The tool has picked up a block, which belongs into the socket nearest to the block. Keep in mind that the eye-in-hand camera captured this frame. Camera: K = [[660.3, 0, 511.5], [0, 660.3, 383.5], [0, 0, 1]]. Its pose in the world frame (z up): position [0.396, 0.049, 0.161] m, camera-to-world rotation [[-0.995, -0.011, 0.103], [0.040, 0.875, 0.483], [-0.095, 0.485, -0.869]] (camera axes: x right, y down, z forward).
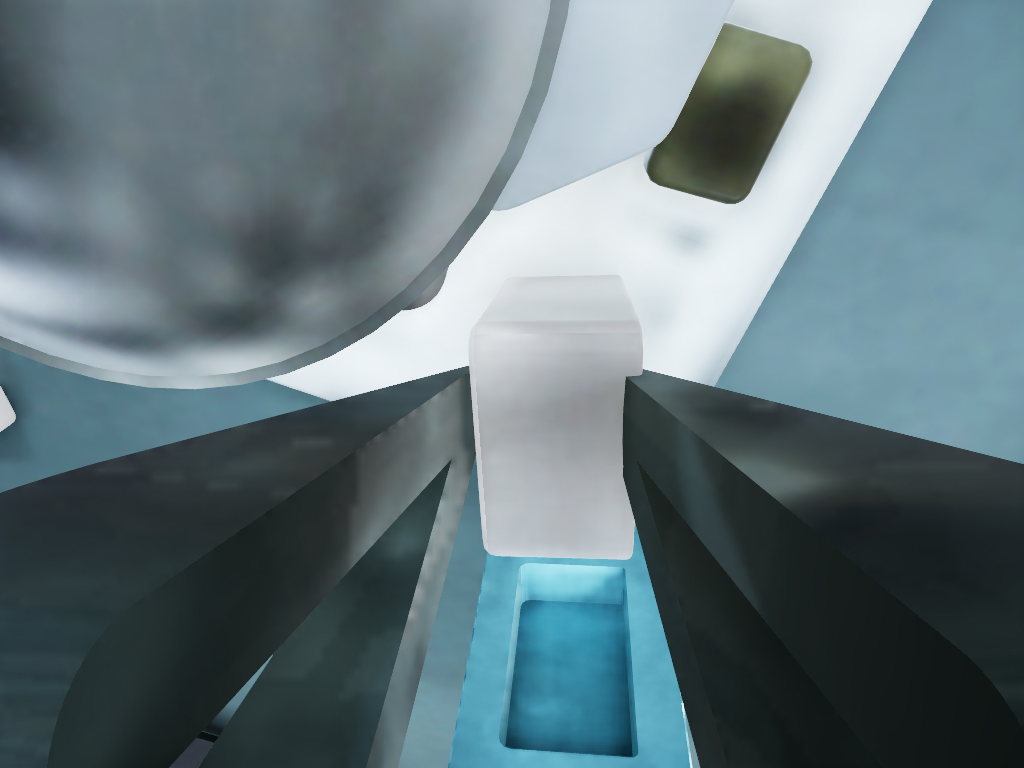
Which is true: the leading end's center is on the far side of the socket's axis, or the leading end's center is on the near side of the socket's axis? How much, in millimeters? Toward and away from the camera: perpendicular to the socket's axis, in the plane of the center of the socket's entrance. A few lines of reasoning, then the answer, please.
Leading end at (560, 492), socket at (570, 645)
Gap along the axis ≈ 38.3 mm
Pushed straight in, it lands at (561, 643)
Its miss has a component of 1.7 px to the far side
Scale that way ≈ 4.1 px/mm
Offset = 1.7 / 4.1 = 0.4 mm
So: 0.4 mm to the far side

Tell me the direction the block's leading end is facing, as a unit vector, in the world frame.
[-0.01, 0.99, 0.11]

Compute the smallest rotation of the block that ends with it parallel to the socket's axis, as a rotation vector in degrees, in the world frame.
[-6, 0, 0]

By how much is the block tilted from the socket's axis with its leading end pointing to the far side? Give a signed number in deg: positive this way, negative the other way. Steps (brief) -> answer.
If it were straight, the block would be seen about 52° from end-on
It's seen about 58° from end-on
Its tail end leans 58 - 52 = 6° to the far side, so its leading end points to the near side
So: -6

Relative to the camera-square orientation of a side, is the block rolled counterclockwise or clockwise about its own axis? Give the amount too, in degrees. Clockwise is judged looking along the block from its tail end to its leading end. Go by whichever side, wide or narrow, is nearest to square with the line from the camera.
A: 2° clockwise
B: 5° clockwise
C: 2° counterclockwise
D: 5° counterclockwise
A

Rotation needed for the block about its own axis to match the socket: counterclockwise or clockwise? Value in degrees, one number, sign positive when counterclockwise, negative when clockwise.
-1
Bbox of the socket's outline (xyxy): [497, 562, 638, 757]
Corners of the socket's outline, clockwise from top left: (519, 562), (625, 567), (638, 757), (497, 747)
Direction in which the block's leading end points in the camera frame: [0.04, 0.92, 0.39]
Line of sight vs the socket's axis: 39°
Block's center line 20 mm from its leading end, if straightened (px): (559, 393)
